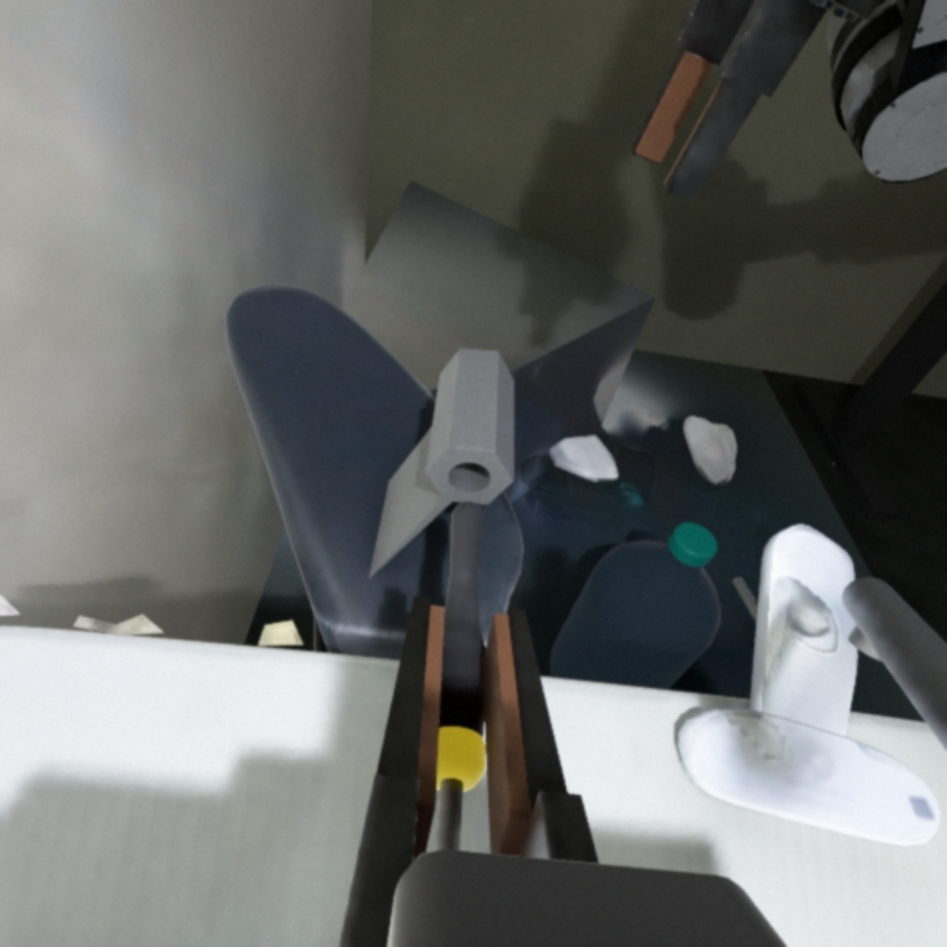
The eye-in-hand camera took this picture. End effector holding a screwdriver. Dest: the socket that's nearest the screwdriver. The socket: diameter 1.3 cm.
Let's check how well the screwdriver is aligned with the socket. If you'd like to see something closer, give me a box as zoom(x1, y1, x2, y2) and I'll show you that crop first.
zoom(370, 420, 560, 610)
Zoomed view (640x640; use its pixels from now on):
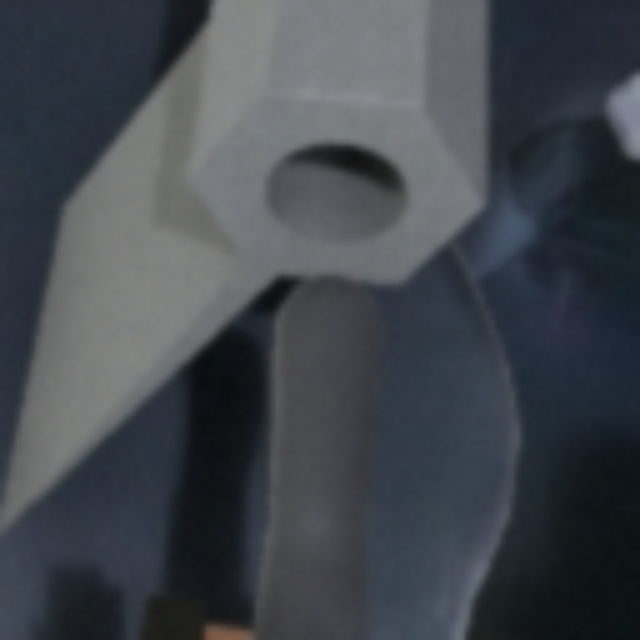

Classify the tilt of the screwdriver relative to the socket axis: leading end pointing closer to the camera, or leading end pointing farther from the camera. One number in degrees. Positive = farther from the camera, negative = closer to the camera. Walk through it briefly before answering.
If it were straight, the screwdriver would be seen about 49° from end-on
It's seen about 42° from end-on
Its back end leans 49 - 42 = 7° closer to the camera, so its leading end points farther from the camera
So: +7

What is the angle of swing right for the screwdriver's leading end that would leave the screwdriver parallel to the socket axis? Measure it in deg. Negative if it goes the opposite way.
+1

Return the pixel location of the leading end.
(331, 296)

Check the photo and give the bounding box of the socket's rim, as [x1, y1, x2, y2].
[264, 142, 409, 243]

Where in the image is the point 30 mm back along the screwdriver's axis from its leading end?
(315, 565)

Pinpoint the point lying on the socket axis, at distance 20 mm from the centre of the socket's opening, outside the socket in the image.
(323, 366)

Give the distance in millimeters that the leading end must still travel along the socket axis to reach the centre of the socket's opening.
12.1 mm

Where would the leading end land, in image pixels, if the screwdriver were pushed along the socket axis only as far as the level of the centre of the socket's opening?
(339, 195)
